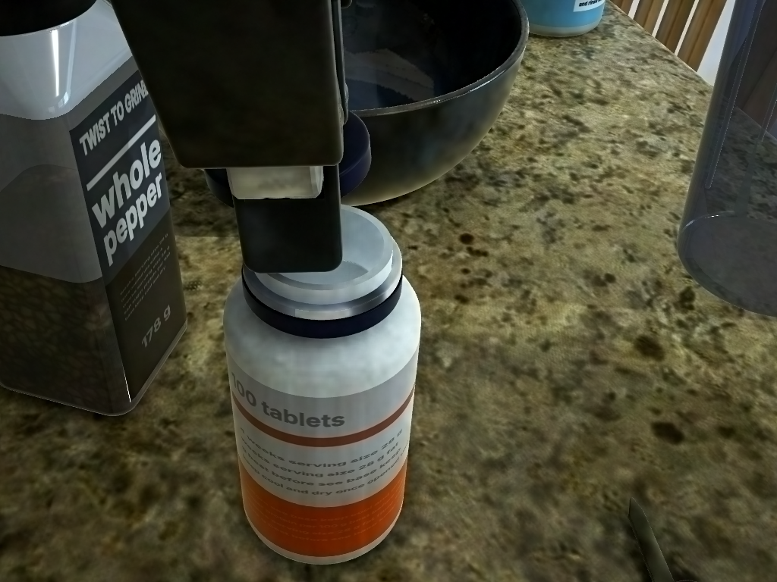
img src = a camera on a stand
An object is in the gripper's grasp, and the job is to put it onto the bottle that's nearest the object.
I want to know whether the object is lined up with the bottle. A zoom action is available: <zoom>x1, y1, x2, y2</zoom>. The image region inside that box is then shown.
<zoom>60, 0, 420, 360</zoom>
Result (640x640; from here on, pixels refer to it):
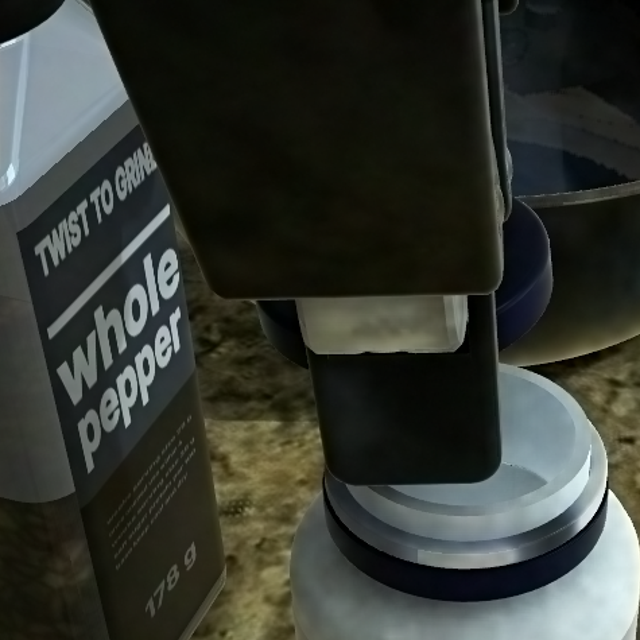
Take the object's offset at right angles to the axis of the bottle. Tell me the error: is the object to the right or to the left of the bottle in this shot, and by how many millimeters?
To the left, 7.4 millimeters
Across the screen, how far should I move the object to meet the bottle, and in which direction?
7.4 mm to the right
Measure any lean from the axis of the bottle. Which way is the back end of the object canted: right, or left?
It's canted left.
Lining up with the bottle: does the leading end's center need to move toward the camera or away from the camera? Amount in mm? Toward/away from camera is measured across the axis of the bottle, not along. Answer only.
Toward, 12.4 mm
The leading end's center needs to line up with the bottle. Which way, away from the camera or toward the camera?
Toward
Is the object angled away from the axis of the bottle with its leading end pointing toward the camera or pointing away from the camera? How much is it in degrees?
Away, 1 degree
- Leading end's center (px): (406, 293)
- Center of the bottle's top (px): (466, 433)
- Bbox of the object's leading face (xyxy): [260, 214, 552, 384]
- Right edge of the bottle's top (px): (592, 431)
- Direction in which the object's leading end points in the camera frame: [0.07, 0.73, 0.68]
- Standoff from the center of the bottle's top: 13.8 mm
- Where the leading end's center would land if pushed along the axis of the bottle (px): (409, 377)
